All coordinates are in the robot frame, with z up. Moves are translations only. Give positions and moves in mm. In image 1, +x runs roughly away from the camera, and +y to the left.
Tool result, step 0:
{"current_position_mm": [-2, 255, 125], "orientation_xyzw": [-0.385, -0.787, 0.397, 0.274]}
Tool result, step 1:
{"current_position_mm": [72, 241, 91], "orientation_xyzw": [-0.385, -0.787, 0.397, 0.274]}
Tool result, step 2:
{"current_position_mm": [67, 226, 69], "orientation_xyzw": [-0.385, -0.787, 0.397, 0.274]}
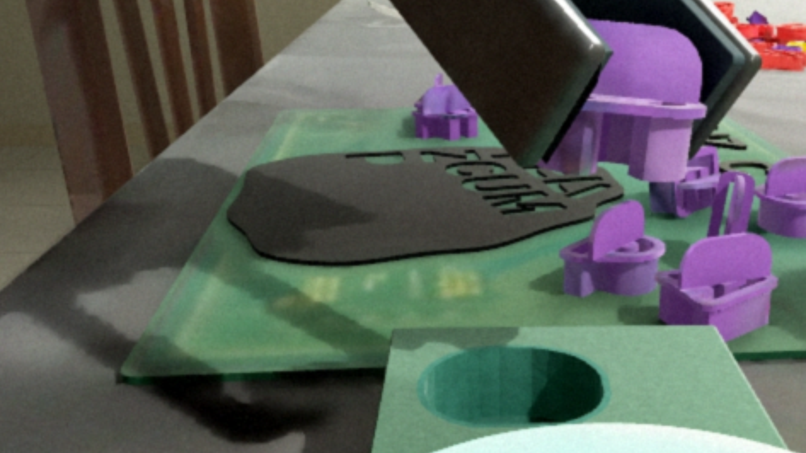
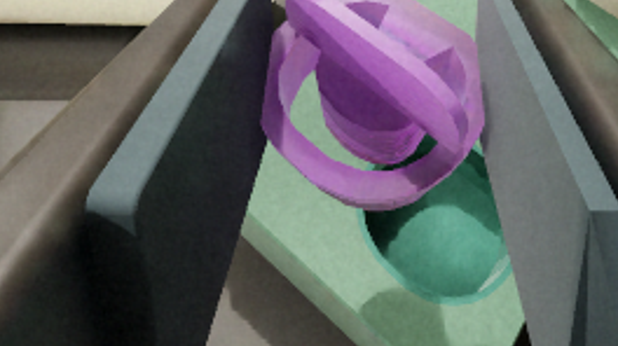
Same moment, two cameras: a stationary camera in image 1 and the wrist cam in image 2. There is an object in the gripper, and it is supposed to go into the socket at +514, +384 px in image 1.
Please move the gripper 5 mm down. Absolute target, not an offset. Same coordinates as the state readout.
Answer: [67, 226, 64]

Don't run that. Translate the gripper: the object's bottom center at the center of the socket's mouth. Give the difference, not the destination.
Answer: [-8, 16, -35]

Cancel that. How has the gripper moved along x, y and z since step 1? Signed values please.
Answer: [-5, -15, -22]
